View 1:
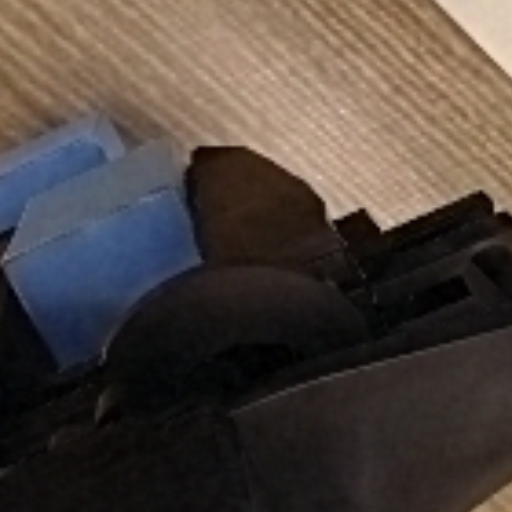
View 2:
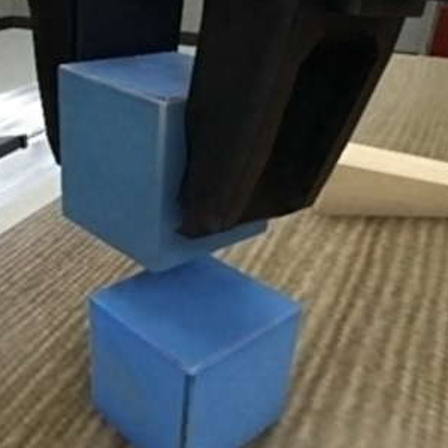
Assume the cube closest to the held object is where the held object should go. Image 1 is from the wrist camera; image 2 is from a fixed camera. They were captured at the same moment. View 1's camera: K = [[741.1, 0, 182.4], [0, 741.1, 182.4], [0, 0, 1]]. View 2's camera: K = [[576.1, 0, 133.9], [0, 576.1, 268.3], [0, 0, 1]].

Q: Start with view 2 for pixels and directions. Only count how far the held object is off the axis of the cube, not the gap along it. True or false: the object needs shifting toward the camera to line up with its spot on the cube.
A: True
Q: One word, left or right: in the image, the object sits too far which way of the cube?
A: left
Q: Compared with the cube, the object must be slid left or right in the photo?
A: Right
